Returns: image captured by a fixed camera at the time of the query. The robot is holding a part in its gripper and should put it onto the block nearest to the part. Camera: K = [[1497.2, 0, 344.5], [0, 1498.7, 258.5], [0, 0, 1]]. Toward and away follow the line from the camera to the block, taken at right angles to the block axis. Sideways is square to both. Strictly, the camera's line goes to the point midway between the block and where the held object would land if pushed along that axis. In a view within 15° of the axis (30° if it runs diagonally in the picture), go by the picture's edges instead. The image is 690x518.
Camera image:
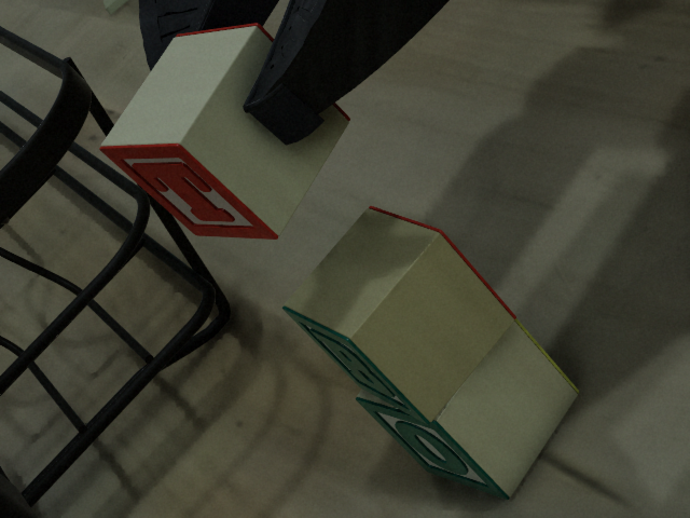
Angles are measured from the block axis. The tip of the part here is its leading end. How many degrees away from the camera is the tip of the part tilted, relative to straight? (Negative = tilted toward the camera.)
2.2°
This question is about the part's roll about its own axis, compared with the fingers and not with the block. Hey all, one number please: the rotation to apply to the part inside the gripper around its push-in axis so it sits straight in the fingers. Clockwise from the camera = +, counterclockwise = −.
5.9°
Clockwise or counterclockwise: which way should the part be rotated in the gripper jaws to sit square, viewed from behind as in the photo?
Clockwise
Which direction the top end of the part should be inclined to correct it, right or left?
It should be inclined to the right.
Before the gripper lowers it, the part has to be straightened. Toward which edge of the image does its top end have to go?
Right
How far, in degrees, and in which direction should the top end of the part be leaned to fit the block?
3.0° to the right
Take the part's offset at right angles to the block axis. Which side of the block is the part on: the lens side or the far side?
the far side
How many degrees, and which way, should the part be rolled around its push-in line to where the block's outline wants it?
12.8° clockwise.
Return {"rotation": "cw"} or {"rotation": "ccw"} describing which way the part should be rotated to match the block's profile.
{"rotation": "cw"}
